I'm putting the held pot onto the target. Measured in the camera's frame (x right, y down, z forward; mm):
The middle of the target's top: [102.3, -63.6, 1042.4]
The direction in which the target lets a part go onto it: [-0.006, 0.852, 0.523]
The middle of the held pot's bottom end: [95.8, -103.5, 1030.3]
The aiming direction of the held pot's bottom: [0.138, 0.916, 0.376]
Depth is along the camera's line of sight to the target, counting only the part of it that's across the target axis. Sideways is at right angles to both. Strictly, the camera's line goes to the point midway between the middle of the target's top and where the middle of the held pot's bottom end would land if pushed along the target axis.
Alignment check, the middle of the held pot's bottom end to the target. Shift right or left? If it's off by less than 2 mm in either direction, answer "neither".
right

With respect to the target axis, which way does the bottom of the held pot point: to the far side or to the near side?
near side

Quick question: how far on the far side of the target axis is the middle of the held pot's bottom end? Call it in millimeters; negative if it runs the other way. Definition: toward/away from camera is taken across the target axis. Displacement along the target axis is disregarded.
10

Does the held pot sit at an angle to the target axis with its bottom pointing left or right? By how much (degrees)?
right, 9°
